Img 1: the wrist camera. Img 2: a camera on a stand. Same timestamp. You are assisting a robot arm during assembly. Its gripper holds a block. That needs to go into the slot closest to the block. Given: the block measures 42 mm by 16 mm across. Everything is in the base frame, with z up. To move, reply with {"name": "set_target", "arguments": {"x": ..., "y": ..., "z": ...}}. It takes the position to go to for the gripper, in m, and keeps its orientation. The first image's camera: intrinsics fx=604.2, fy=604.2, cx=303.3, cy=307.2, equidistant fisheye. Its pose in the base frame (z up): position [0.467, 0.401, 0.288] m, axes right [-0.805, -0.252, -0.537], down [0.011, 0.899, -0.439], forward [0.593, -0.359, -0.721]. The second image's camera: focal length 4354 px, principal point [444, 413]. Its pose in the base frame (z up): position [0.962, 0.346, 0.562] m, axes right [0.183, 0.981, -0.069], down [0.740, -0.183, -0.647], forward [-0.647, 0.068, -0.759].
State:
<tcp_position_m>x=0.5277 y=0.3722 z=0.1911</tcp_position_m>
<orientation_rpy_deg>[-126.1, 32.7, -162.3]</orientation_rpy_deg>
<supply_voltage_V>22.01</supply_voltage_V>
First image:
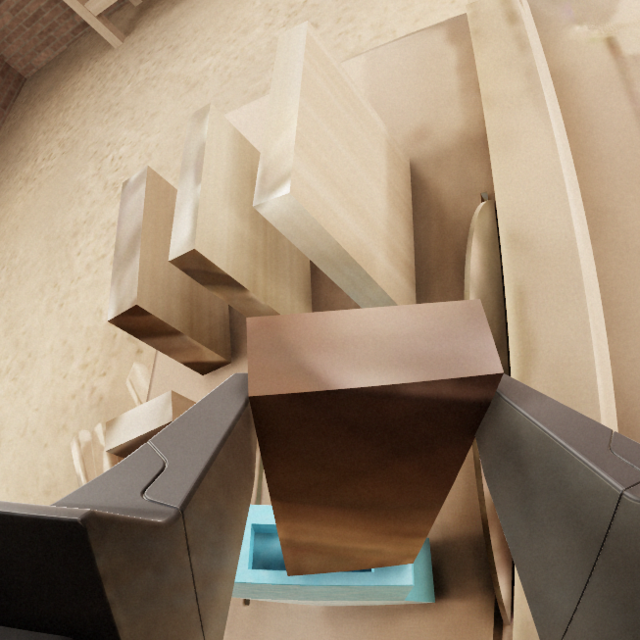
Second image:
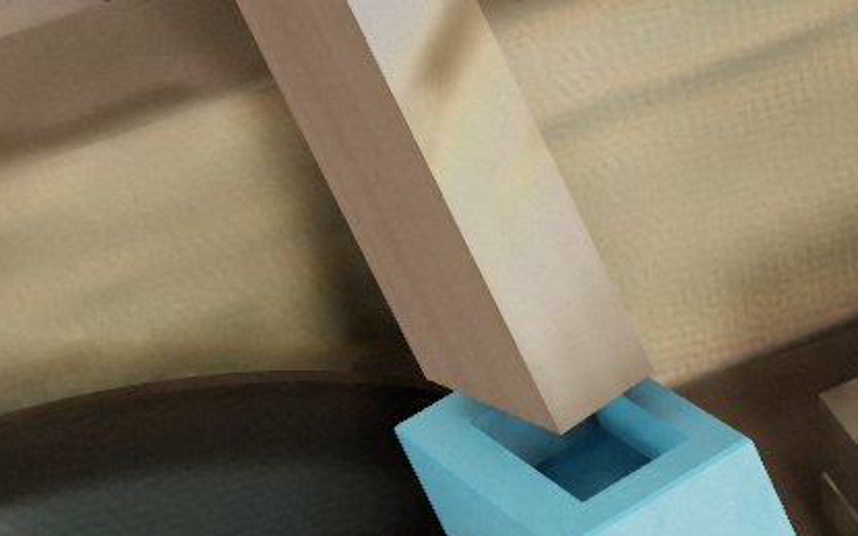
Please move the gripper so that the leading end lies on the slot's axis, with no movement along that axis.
{"name": "set_target", "arguments": {"x": 0.5385, "y": 0.3739, "z": 0.1973}}
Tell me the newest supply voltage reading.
22.01 V
